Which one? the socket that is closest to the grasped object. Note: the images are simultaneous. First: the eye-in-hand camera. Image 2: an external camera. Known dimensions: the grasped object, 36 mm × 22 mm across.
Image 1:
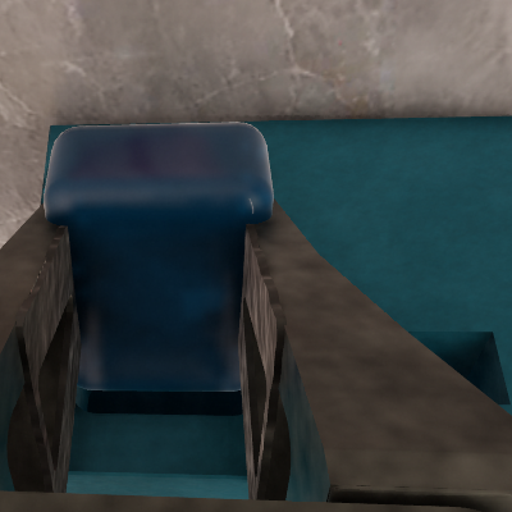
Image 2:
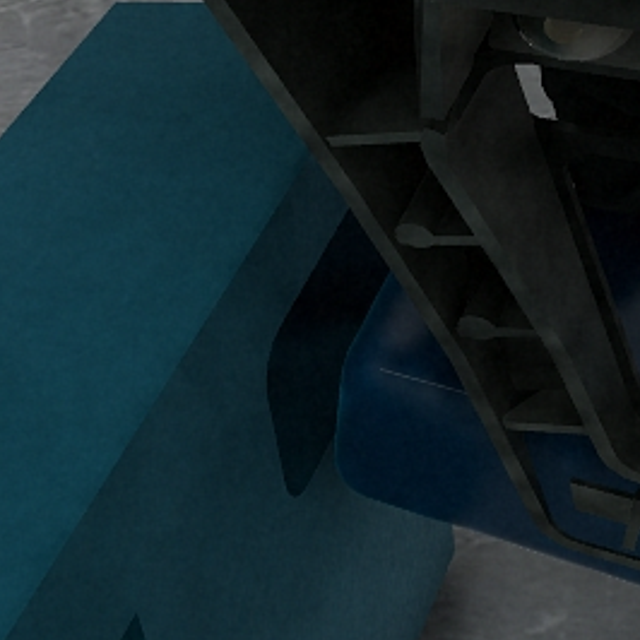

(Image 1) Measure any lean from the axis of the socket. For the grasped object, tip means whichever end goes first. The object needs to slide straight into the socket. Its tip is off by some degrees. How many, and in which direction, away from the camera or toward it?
11 degrees, toward the camera.

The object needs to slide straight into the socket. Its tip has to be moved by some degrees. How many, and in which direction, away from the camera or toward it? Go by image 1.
11 degrees, away from the camera.

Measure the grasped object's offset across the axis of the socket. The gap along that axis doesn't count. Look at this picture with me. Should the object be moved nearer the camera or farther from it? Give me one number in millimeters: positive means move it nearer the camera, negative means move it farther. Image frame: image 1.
-2 mm
